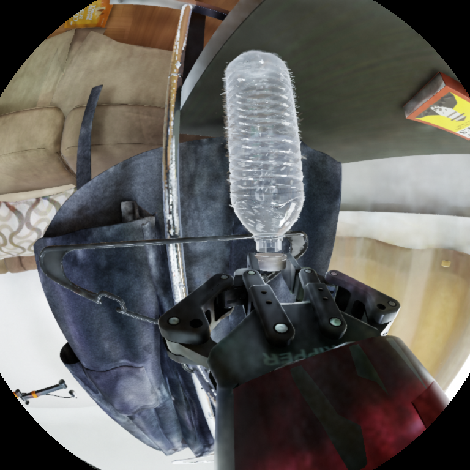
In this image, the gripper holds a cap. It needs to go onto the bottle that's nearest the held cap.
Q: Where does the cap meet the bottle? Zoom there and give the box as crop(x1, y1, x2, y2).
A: crop(210, 210, 310, 310)
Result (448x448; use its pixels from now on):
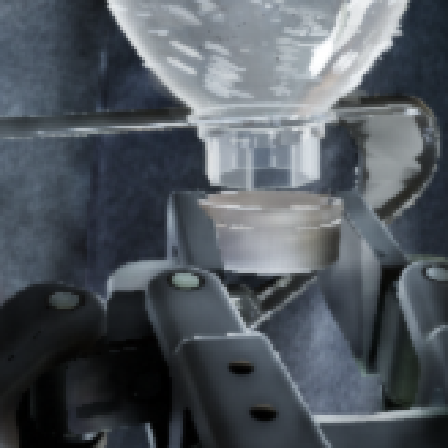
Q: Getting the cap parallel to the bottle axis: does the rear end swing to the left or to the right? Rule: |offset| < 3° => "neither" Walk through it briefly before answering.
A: Leading end at (270, 199)
10 mm back along its center line: (268, 250)
If it were straight, that would be at (270, 249)
The difference has a component of 1.2 px to the left
At about 5.09 px/mm, that's 1.2 / 5.09 = 0.2 mm
Its rear end leans asin(0.2 / 10) = 1° that way, so its leading end points to the right
=> neither
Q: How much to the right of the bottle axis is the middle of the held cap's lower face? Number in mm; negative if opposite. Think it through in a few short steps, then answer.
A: Leading end at (270, 199), bottle at (262, 177)
Gap along the axis ≈ 2.6 mm
Pushed straight on, it lands at (270, 186)
Its miss has a component of 7.7 px to the right
Scale that way ≈ 5.03 px/mm
Offset = 7.7 / 5.03 = 1.5 mm
=> 1.5
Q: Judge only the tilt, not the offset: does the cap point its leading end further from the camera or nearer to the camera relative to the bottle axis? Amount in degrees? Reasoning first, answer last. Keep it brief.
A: Leading end at (270, 199)
10 mm back along its center line: (268, 250)
If it were straight, that would be at (270, 249)
The difference has a component of 1.6 px nearer to the camera
At about 1.51 px/mm, that's 1.6 / 1.51 = 1.1 mm
Its rear end leans asin(1.1 / 10) = 6° that way, so its leading end points further from the camera
=> further, 6°
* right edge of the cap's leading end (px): (342, 200)
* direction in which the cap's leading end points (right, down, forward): [0.00, -1.00, -0.03]
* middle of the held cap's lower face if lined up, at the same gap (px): (262, 189)
